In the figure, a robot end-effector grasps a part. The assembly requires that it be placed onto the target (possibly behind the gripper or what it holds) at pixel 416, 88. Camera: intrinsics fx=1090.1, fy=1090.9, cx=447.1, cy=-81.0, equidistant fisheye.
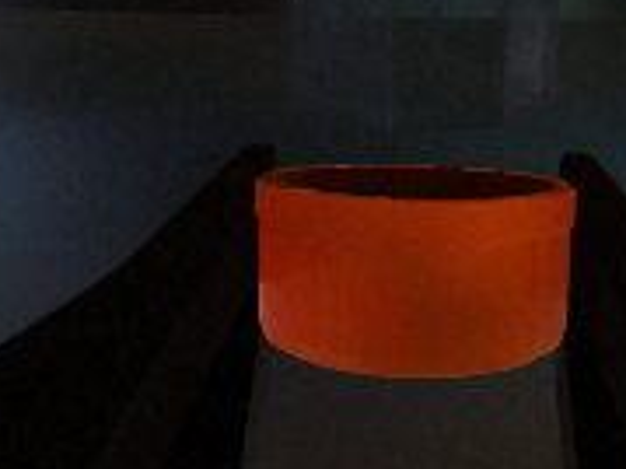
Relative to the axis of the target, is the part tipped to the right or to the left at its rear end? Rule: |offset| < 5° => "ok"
ok
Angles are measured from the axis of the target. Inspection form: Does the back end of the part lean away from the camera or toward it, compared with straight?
The back end leans 16° toward the camera.
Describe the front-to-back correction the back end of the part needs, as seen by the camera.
Leaning away from the camera
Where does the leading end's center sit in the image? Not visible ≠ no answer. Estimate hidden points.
(416, 181)
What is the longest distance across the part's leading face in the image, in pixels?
324 px
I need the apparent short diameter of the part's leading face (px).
37 px
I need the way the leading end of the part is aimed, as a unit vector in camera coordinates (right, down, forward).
[0.03, -0.99, 0.13]
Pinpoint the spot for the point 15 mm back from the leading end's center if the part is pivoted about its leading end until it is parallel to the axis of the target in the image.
(415, 314)
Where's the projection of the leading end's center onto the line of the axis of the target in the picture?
(415, 182)
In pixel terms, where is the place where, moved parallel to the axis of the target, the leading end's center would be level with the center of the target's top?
(417, 87)
